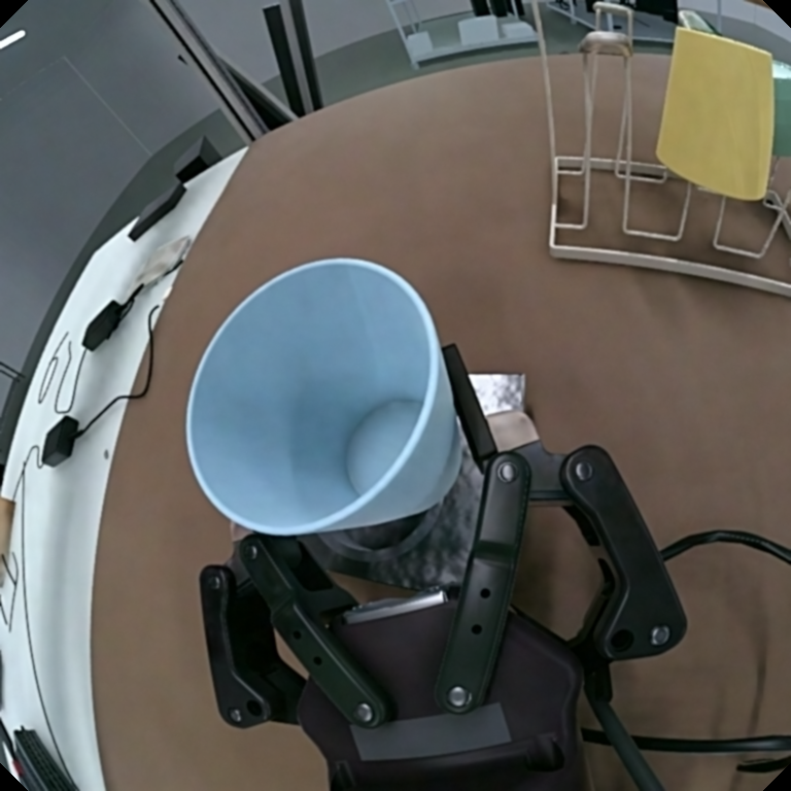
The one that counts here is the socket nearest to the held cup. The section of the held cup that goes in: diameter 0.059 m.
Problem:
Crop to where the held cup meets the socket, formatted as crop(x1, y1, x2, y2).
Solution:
crop(230, 240, 610, 620)
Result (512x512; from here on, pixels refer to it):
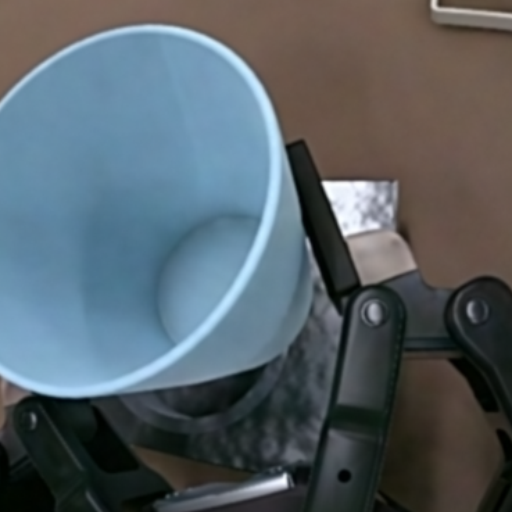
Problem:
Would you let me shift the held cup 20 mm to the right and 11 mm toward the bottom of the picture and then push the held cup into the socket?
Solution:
No. That move goes the wrong way. Tilt the held cup's rear end 3° toward the top of the picture, pivoting on its leading end. Move the held cup 20 mm to the left and 11 mm toward the bottom of the picture. Then guide it straight in.
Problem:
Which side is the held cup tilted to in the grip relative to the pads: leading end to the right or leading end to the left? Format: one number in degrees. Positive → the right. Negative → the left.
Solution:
2
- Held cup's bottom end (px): (231, 290)
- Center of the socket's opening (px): (188, 332)
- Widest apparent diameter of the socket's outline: 170 px
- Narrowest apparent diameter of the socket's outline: 156 px
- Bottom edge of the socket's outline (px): (187, 419)
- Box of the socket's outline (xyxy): [114, 251, 273, 417]
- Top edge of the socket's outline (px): (190, 251)
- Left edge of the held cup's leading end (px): (157, 297)
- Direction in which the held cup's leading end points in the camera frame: [0.34, 0.35, 0.87]
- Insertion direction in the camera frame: [0.34, 0.40, 0.85]
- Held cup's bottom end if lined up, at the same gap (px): (175, 326)
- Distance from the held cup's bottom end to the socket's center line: 22 mm
